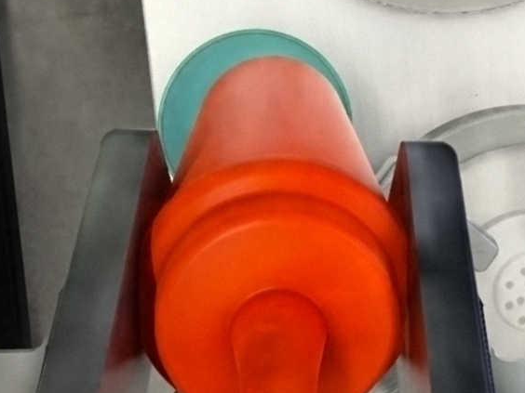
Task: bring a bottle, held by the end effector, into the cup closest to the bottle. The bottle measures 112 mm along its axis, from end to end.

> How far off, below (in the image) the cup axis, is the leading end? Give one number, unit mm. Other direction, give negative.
-0.5
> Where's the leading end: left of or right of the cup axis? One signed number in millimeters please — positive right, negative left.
4.1
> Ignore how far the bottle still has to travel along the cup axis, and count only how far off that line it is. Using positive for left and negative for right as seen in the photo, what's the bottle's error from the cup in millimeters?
-4.1 mm
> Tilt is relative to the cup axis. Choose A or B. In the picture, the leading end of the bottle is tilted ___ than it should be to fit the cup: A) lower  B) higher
B
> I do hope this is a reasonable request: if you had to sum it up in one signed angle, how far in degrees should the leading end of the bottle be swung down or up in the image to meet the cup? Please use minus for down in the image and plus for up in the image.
-10°
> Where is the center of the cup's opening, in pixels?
(256, 126)
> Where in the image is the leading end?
(272, 126)
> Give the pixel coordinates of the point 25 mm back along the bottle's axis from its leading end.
(273, 156)
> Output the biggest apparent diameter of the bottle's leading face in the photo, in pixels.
146
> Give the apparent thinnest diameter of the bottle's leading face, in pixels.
140
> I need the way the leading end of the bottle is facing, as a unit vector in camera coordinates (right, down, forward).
[-0.10, -0.24, 0.97]
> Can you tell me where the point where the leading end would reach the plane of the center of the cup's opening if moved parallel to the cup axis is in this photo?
(272, 124)
